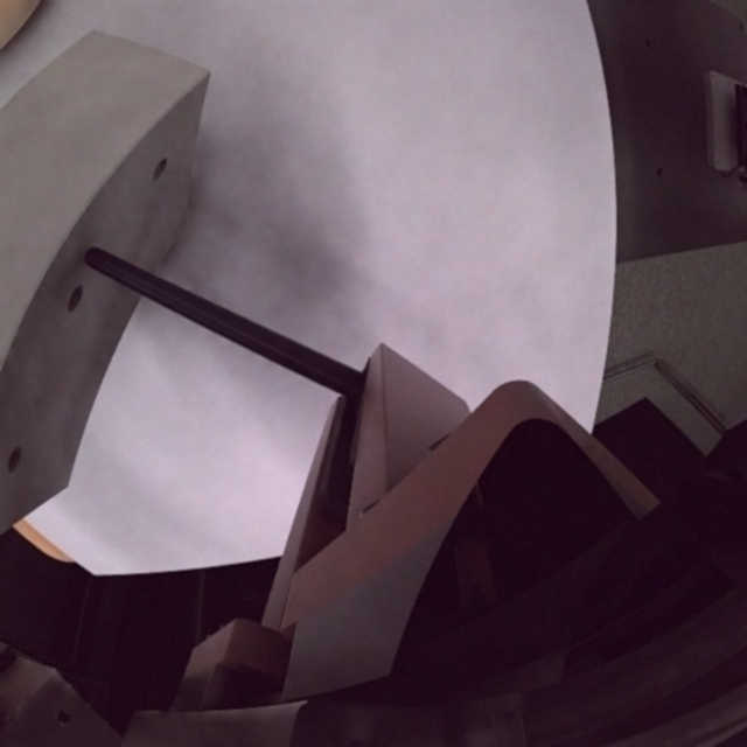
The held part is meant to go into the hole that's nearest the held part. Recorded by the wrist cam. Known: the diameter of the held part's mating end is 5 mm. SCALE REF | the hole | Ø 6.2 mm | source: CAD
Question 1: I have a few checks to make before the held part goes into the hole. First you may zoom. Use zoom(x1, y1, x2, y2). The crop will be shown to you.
zoom(50, 180, 240, 370)
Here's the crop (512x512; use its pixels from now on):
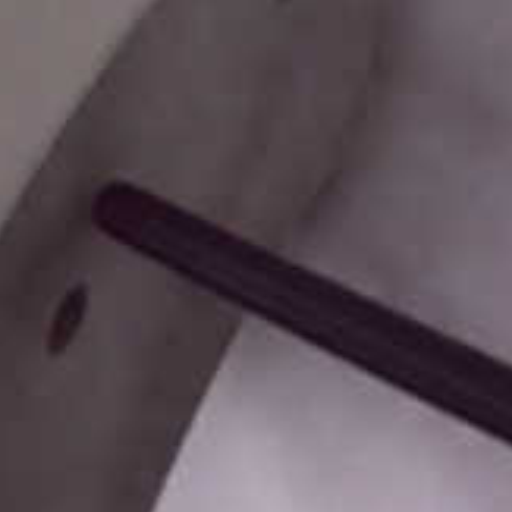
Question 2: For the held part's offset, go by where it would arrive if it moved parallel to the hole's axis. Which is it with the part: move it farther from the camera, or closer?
Move it farther from the camera, 6.2 mm.
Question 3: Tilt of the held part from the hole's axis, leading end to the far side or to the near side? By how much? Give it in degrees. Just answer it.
near side, 3.6 degrees
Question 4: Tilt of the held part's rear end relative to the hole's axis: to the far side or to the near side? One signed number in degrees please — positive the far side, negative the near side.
3.6
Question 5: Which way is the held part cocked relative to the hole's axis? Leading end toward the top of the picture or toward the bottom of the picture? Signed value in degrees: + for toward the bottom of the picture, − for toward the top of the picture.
-0.2
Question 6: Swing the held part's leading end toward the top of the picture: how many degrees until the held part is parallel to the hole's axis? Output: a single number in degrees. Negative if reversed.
-0.2
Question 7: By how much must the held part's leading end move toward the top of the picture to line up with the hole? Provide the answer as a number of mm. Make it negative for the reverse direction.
-9.0
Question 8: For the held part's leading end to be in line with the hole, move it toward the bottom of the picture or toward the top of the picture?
down
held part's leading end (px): (97, 198)
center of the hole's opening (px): (68, 319)
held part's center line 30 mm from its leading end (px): (438, 368)
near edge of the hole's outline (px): (55, 315)
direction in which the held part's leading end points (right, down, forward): [-0.79, -0.40, -0.47]
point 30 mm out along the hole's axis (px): (387, 475)
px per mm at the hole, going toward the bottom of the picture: 12.9
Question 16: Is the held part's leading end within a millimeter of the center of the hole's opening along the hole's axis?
yes
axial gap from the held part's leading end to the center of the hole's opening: 0.3 mm
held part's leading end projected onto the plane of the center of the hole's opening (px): (93, 196)
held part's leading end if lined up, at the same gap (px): (71, 321)
